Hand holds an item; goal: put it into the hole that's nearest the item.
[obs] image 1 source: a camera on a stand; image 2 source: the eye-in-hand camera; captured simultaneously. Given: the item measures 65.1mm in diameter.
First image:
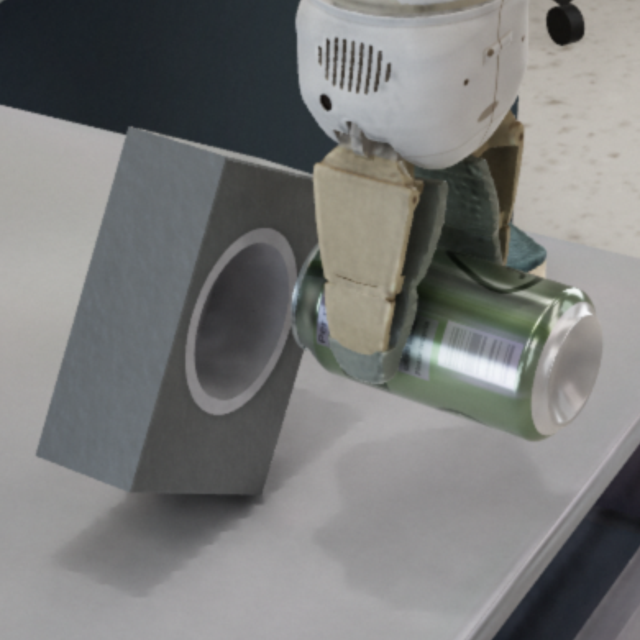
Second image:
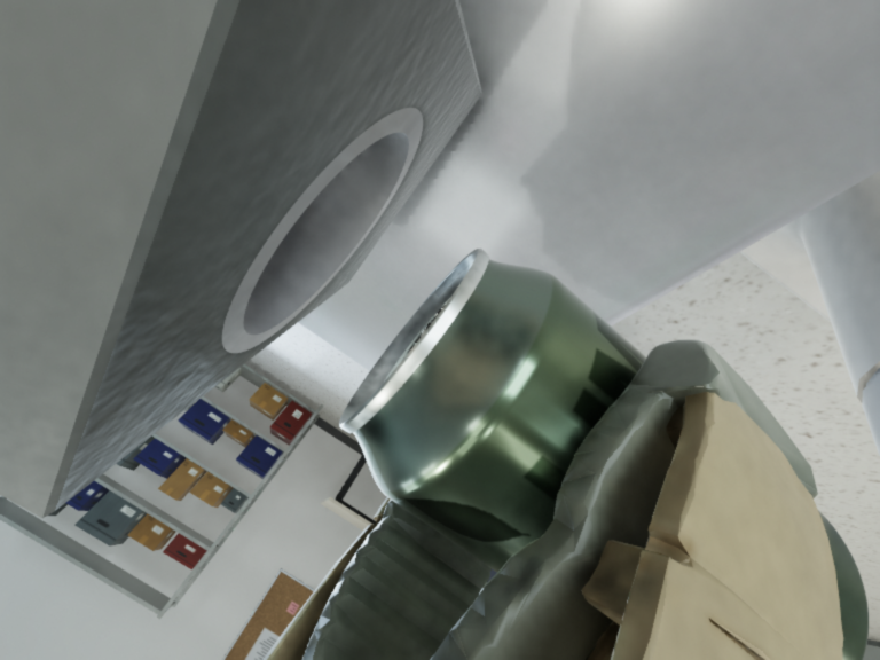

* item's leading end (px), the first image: (324, 290)
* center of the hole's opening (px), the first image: (242, 321)
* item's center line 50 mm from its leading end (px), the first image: (425, 323)
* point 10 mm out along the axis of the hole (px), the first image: (262, 328)
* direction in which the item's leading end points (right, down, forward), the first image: [-0.84, -0.28, 0.46]
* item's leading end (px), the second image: (407, 332)
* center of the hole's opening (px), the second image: (334, 240)
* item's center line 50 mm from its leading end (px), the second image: (555, 448)
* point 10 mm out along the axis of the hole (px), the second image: (361, 262)
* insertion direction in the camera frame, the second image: [-0.77, -0.62, -0.16]
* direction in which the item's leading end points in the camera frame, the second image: [-0.77, -0.62, -0.15]
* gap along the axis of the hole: 32.0 mm
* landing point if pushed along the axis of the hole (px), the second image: (299, 247)
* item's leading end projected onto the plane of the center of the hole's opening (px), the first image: (262, 269)
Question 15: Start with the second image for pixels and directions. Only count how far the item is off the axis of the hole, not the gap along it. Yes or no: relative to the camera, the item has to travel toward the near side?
No
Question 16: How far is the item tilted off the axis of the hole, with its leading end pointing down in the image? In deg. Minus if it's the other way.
0
